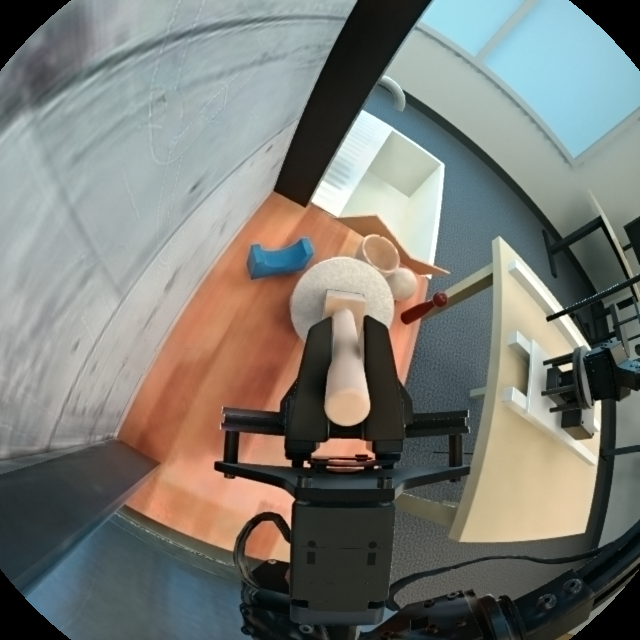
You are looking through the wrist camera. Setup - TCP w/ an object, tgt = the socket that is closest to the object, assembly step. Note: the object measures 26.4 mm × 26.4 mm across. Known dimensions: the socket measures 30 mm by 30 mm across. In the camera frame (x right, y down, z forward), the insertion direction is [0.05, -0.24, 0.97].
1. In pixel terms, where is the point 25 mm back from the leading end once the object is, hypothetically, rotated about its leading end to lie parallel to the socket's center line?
[343, 316]
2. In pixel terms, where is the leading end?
[342, 308]
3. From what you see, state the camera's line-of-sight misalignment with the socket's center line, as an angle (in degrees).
12
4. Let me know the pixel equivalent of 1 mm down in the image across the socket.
1.3
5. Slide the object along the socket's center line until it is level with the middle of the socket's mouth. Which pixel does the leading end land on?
[341, 308]
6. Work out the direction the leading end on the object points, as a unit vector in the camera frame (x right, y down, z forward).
[0.05, -0.23, 0.97]
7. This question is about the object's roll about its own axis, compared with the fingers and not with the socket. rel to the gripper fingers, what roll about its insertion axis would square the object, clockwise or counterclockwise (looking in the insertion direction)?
counterclockwise
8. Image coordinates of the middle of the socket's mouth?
[342, 310]
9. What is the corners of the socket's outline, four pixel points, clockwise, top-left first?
[326, 288], [364, 294], [358, 331], [320, 326]
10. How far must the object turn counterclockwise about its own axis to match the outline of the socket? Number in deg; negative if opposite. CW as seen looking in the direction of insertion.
0
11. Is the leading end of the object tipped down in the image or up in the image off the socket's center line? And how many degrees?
1° down
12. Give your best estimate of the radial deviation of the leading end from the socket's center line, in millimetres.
1.8
